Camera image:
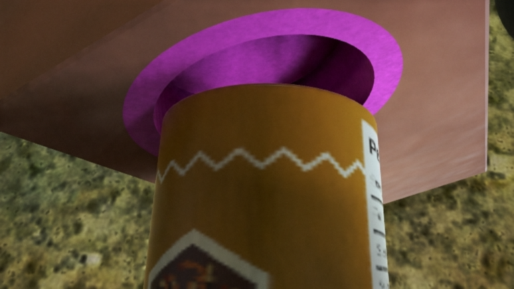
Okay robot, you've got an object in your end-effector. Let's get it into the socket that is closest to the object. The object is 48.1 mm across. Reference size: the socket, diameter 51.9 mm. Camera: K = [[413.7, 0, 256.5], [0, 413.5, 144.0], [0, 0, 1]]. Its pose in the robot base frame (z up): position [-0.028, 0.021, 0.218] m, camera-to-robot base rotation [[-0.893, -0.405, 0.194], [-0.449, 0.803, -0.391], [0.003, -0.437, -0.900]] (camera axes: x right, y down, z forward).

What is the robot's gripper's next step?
Tilt the object's rear end 13 degrees right and 4 degrees closer to the camera, pivoting on its leading end. Then guide it straight in.

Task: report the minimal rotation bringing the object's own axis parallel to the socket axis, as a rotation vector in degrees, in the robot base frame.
[5, 4, 13]

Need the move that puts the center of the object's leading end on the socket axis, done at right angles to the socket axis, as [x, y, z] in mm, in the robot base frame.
[-0.4, -0.3, 0.2]

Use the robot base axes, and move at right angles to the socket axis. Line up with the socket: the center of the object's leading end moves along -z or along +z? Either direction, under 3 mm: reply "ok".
ok
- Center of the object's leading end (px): x=268, y=131
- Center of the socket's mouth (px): x=265, y=110
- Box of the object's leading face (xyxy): [163, 81, 376, 162]
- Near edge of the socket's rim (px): x=249, y=40
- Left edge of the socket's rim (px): x=160, y=135
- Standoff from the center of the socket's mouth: 5.7 mm
